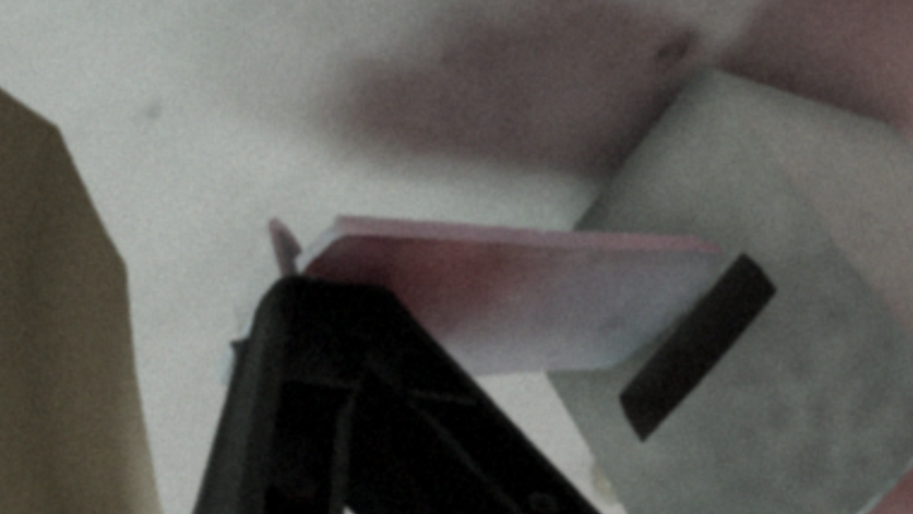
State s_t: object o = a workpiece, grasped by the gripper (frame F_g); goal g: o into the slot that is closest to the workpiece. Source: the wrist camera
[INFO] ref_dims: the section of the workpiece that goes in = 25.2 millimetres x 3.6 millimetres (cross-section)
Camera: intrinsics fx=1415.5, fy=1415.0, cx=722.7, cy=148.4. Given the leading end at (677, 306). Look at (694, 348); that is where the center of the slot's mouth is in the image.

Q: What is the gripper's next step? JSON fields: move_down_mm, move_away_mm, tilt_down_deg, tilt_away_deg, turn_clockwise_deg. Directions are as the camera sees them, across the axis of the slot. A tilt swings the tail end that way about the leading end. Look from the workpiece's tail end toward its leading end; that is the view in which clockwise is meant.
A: {"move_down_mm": 5.3, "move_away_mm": -2.2, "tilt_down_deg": -4, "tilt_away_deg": -1, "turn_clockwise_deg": -6}
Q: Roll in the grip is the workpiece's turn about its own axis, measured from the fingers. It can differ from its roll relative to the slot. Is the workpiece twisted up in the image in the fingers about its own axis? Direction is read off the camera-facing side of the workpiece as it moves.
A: no
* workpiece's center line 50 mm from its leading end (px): (364, 304)
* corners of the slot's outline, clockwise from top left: (746, 248), (779, 293), (643, 445), (615, 399)
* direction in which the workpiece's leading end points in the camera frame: [0.63, 0.09, 0.77]
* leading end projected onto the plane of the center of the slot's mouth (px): (685, 307)
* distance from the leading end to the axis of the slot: 6 mm
